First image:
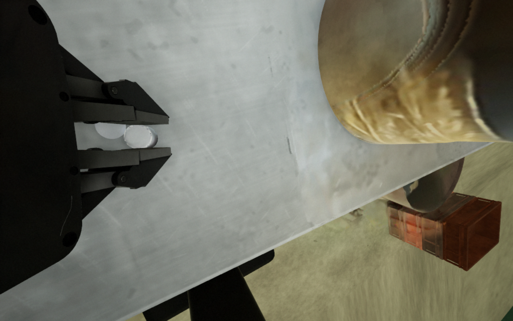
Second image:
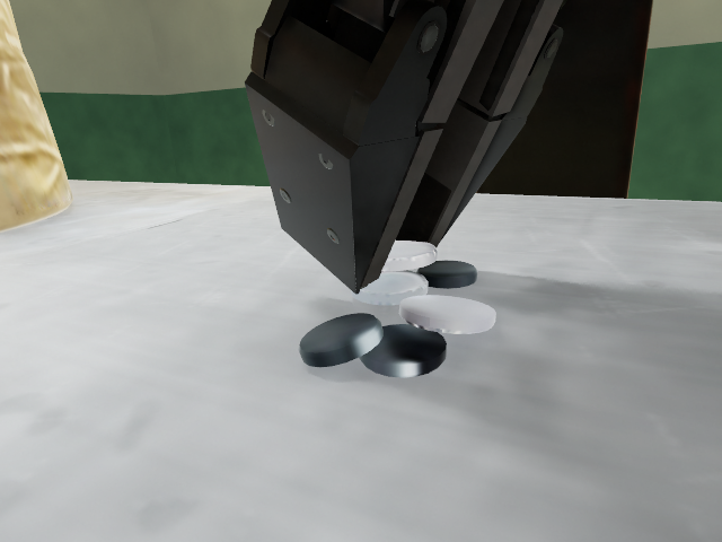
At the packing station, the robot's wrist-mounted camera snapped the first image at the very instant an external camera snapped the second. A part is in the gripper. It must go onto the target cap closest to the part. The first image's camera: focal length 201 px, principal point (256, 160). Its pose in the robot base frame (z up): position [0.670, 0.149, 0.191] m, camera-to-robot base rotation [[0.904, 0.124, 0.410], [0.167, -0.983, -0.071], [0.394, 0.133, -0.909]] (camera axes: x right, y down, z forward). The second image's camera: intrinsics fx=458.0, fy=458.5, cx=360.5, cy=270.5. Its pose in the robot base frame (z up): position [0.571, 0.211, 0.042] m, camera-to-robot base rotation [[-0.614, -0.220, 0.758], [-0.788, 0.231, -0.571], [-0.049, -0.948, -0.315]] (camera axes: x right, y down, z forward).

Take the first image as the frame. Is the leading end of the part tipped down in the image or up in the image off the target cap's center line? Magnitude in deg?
0 deg
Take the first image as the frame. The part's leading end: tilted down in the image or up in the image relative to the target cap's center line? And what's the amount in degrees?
0 deg
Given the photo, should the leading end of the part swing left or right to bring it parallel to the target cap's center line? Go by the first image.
Right
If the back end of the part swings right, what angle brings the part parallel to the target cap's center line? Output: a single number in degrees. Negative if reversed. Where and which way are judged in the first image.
-3
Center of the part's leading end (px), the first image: (138, 136)
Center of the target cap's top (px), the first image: (144, 137)
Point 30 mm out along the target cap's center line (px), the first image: (139, 139)
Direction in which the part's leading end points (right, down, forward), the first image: [-0.45, -0.14, 0.88]
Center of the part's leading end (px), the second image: (396, 260)
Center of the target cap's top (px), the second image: (388, 280)
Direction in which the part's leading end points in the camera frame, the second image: [0.09, 0.96, 0.27]
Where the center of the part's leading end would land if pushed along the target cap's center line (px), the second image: (397, 284)
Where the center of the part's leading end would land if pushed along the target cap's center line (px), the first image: (139, 136)
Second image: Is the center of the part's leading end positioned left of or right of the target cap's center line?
Right
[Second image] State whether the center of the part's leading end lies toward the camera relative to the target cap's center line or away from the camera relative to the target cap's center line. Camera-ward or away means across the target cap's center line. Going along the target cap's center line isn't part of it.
Toward
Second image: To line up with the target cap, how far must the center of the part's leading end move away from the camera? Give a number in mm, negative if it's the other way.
3.0
